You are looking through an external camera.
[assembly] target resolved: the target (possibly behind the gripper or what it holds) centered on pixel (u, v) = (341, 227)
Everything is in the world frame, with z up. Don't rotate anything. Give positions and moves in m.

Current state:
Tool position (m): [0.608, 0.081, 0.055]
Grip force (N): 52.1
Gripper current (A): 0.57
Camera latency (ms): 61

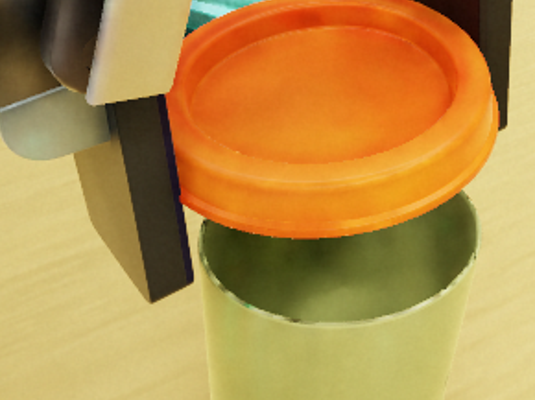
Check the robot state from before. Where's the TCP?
[0.608, 0.081, 0.055]

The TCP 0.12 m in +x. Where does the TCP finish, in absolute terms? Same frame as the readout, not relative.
[0.728, 0.081, 0.055]
